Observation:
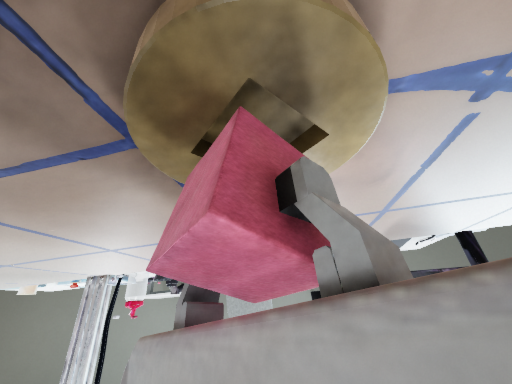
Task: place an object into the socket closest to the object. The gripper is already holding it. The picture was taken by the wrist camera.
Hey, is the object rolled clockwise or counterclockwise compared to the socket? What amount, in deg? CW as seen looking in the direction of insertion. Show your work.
Across its leading end, its midline runs from (208,146) to (289,196)
Matched to the socket, that would run from (209,145) to (289,197)
So it's rolled about 1° counterclockwise
Answer: counterclockwise, 1°
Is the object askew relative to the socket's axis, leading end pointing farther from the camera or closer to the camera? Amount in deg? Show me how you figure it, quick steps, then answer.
If it were straight, the object would be seen about 58° from end-on
It's seen about 44° from end-on
Its back end leans 58 - 44 = 14° closer to the camera, so its leading end points farther from the camera
Answer: farther, 14°
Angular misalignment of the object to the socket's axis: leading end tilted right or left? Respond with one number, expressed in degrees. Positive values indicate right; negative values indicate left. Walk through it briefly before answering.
Leading end at (253,174)
50 mm back along its center line: (243,255)
If it were straight, that would be at (261,263)
The difference has a component of 15.7 px left
At about 2.23 px/mm, that's 15.7 / 2.23 = 7.0 mm
Its back end leans asin(7.0 / 50) = 8° that way, so its leading end points right
Answer: 8
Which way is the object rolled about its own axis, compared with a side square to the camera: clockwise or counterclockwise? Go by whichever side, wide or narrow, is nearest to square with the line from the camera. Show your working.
Across its leading end, its midline runs from (208,146) to (289,196)
Square to the camera, that would run from (202,167) to (303,180)
So it's rolled about 32° clockwise
Answer: clockwise
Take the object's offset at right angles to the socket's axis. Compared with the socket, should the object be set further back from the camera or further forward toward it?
Further forward
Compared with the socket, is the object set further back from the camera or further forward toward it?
Further back
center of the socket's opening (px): (258,144)
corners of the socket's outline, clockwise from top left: (249,77), (330,134), (263,180), (188,153)
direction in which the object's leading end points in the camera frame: [0.08, -0.74, 0.67]
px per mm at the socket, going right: 1.6
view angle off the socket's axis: 50°
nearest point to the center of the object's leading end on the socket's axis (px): (261,170)
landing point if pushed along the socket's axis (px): (250,148)
